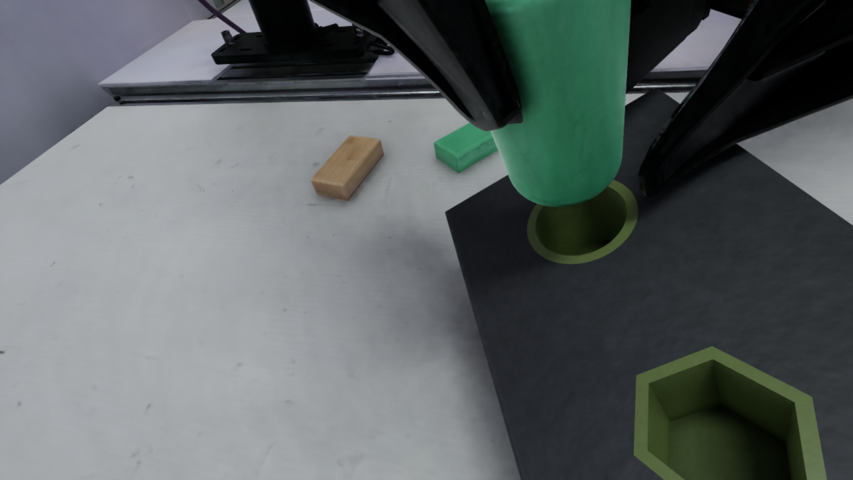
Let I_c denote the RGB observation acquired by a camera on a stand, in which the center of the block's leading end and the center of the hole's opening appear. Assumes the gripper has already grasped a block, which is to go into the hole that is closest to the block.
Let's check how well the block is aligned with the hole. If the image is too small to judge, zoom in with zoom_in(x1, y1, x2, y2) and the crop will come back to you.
zoom_in(340, 0, 810, 470)
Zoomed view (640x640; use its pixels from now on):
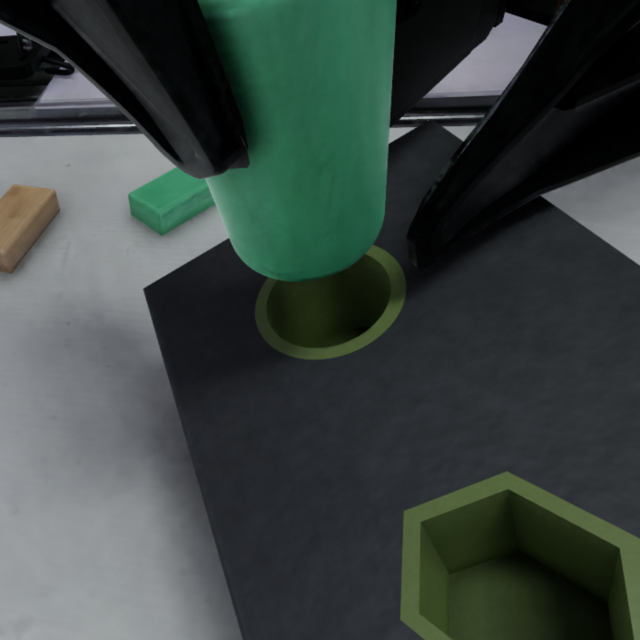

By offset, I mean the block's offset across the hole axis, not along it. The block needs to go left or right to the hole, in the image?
Left

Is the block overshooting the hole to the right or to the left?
right

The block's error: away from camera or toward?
Toward the camera.

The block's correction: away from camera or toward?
Away from the camera.

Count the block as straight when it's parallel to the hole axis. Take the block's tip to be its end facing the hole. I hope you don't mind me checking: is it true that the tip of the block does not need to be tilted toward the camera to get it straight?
No

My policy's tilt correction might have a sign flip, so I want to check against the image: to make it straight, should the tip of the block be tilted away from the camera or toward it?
The tip should be tilted toward the camera.

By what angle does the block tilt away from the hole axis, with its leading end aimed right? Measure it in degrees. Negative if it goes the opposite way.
-8

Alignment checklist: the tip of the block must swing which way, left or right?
right

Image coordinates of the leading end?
[302, 219]

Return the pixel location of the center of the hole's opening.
[324, 296]

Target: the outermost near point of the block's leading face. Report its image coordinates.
[328, 279]

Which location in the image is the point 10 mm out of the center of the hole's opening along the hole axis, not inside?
[313, 272]

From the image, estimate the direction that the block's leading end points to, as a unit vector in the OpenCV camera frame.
[0.39, 0.39, 0.84]

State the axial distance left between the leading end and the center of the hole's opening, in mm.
34 mm

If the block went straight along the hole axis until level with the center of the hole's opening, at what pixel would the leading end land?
[345, 312]
